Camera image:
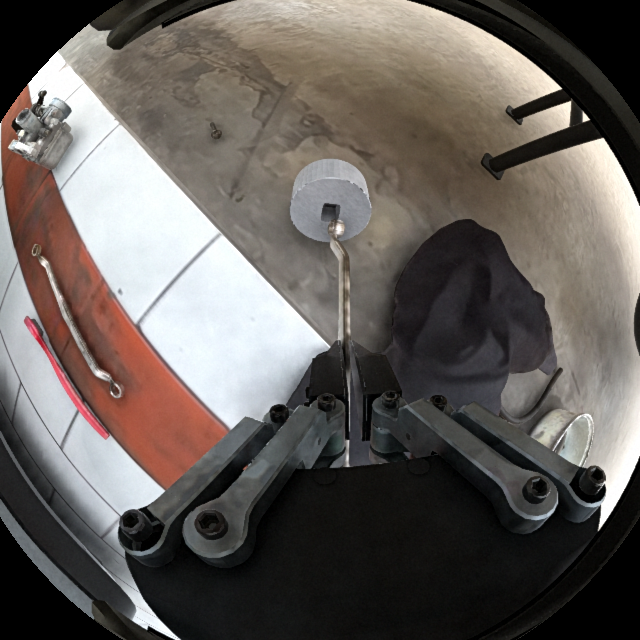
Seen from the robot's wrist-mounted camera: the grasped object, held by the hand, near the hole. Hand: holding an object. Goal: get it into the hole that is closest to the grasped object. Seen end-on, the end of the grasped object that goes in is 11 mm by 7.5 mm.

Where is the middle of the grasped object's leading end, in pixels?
(335, 220)
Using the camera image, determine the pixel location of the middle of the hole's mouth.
(330, 213)
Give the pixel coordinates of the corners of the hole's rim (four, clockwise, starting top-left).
(323, 202), (341, 205), (337, 223), (320, 221)
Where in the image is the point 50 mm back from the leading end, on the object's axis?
(336, 296)
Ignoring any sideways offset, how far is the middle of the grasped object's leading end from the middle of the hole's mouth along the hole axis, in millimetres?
8.7 mm
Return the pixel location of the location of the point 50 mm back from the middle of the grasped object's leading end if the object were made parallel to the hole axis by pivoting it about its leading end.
(337, 283)
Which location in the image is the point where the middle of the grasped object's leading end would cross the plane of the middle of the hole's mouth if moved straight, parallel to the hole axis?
(335, 212)
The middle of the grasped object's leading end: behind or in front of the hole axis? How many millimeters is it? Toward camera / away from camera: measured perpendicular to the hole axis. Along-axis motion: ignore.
in front, 0.2 mm
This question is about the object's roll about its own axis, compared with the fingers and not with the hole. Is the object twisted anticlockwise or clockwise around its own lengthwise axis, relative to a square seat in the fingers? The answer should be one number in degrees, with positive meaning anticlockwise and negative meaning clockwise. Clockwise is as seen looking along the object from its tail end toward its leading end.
-26.3
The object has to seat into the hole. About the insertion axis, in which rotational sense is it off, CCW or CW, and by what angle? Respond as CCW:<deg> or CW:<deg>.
CW:16.1
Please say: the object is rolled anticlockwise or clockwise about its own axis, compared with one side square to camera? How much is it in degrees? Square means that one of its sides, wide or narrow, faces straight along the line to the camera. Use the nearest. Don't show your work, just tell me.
clockwise, 27.0°
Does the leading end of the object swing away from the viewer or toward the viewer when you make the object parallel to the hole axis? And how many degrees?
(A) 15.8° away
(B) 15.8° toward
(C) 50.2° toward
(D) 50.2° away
A
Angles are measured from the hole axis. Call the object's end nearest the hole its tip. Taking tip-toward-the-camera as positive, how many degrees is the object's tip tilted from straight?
15.8 degrees
